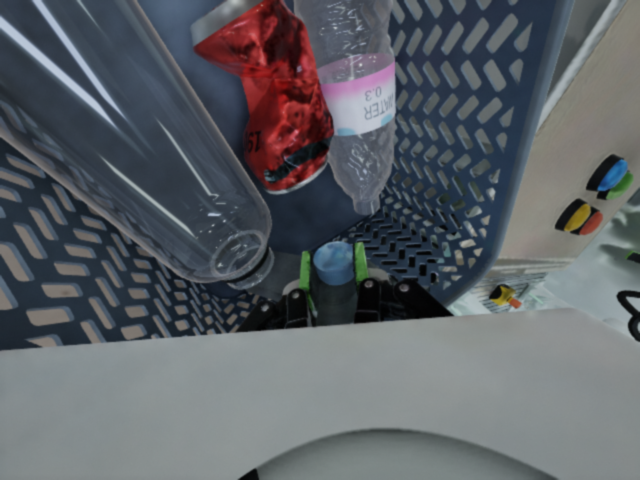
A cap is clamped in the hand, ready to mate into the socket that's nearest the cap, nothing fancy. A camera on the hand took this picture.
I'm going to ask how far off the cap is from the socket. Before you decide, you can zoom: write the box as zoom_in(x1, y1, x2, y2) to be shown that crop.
zoom_in(290, 210, 390, 310)
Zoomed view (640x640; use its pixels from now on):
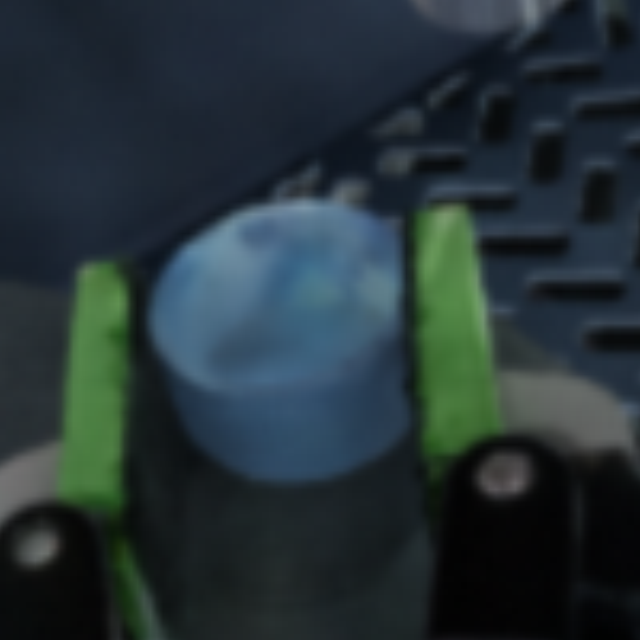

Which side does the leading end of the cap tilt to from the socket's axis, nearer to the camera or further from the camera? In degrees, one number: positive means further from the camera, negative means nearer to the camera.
-1

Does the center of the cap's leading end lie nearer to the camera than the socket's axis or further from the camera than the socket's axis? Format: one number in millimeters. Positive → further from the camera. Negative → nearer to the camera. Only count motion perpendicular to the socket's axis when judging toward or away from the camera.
5.2

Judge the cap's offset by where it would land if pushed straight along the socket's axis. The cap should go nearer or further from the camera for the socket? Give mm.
Nearer, 5.2 mm.

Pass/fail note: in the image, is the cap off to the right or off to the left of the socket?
Off to the right

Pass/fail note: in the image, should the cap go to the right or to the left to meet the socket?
To the left
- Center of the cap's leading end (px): (307,388)
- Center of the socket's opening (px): (292,474)
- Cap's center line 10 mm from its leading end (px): (291,331)
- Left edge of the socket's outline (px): (151,514)
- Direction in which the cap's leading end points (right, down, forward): [0.23, 0.73, 0.64]
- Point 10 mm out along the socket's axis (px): (276,421)
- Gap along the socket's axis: 8.2 mm
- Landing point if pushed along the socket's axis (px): (319,431)
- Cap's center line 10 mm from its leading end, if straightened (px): (292,332)
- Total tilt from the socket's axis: 1°
